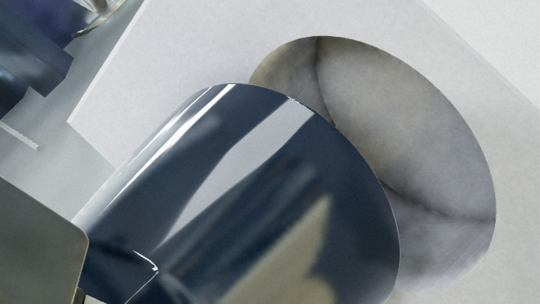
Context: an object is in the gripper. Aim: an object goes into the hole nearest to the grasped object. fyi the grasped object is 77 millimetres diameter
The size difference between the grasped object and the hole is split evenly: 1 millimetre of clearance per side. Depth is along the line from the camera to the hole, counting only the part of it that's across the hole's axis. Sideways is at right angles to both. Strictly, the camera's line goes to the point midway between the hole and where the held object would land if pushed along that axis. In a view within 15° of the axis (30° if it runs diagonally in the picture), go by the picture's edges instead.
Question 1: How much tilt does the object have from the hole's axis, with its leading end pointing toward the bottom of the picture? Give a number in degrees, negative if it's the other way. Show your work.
Leading end at [279, 206]
30 mm back along its center line: [216, 265]
If it were straight, that would be at [216, 266]
The difference has a component of 1.0 px toward the top of the picture
At about 3.83 px/mm, that's 1.0 / 3.83 = 0.3 mm
Its tail end leans asin(0.3 / 30) = 1° that way, so its leading end points toward the bottom of the picture
Answer: +1
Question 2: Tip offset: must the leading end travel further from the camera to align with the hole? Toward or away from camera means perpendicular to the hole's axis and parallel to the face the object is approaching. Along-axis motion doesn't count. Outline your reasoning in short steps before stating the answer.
Leading end at [279, 206], hole at [365, 167]
Gap along the axis ≈ 11.8 mm
Pushed straight in, it lands at [303, 183]
Its miss has a component of 56.2 px further from the camera
Scale that way ≈ 2.49 px/mm
Offset = 56.2 / 2.49 = 22.6 mm
Answer: no
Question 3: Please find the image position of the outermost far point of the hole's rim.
[295, 233]
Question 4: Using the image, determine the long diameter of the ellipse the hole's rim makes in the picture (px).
298
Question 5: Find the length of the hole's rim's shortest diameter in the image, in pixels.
203
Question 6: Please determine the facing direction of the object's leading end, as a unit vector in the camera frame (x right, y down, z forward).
[0.55, -0.50, 0.67]
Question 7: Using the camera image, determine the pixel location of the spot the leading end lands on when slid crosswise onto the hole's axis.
[341, 190]
